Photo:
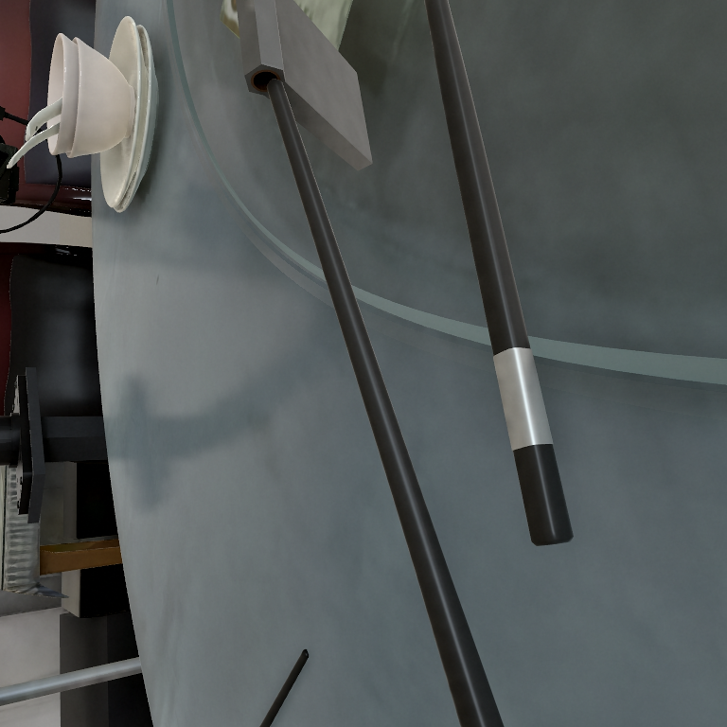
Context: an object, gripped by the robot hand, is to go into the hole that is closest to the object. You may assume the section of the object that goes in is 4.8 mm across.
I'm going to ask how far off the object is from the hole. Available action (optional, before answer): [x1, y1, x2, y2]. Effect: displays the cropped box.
[210, 20, 360, 170]
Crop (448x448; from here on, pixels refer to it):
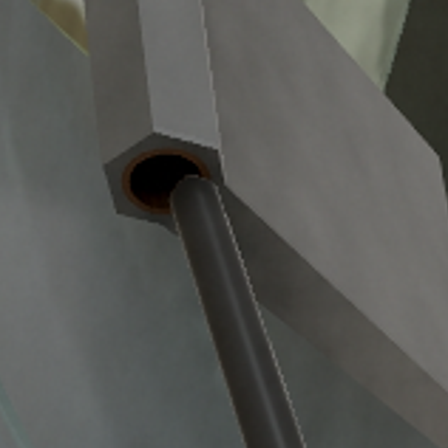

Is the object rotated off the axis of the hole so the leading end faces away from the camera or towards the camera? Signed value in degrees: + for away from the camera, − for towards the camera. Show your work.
If it were straight, the object would be seen about 47° from end-on
It's seen about 46° from end-on
Its back end leans 47 - 46 = 1° towards the camera, so its leading end points away from the camera
So: +1

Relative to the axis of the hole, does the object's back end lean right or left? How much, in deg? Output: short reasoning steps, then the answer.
Leading end at [190, 188]
20 mm back along its center line: [249, 368]
If it were straight, that would be at [214, 378]
The difference has a component of 35.5 px right
At about 11.8 px/mm, that's 35.5 / 11.8 = 3.0 mm
Its back end leans asin(3.0 / 20) = 9° that way, so its leading end points left
So: 9° right
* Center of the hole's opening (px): [166, 182]
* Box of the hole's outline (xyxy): [129, 154, 203, 209]
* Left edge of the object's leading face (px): [166, 193]
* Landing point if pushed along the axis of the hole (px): [189, 179]
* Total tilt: 9°
